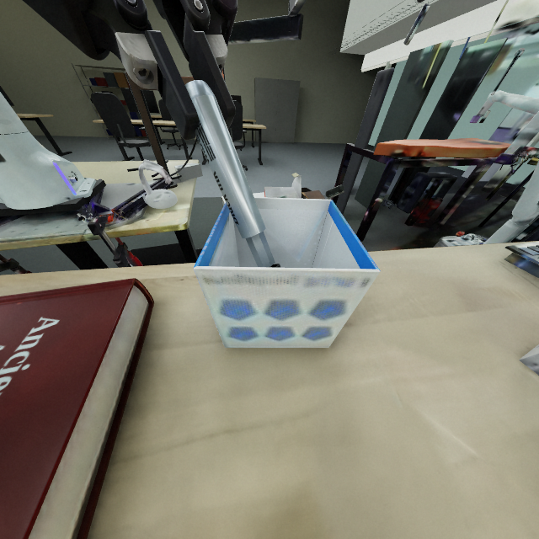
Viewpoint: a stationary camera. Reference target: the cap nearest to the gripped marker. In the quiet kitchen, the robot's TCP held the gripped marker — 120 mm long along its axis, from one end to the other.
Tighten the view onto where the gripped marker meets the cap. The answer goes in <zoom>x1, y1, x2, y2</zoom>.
<zoom>200, 180, 300, 280</zoom>
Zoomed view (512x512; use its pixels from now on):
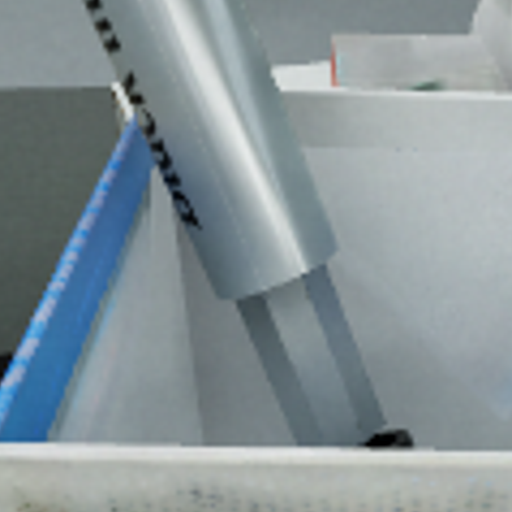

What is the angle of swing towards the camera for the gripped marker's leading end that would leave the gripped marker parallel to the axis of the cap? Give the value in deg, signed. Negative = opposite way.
11

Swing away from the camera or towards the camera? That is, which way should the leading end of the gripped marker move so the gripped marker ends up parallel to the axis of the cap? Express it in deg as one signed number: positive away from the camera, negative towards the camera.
-11

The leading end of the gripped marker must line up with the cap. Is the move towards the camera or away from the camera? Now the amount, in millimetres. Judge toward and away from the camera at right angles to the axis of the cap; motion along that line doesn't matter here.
Unclear from this view: probably between 16 mm towards and 0 mm. A closer look or another angle would help.

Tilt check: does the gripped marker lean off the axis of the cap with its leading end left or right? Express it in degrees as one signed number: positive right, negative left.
1

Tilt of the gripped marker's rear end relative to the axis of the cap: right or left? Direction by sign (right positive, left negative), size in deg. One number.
-1

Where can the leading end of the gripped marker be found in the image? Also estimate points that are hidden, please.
(341, 435)

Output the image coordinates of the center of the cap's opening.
(348, 455)

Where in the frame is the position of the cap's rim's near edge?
(352, 465)

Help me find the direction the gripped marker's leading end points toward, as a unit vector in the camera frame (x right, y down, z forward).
[0.35, 0.85, 0.39]

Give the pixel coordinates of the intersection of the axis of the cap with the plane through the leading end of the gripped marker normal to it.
(341, 438)

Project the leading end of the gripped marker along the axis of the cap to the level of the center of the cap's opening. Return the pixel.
(348, 451)

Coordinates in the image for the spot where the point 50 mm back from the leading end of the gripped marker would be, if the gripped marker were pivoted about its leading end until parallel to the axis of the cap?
(230, 143)
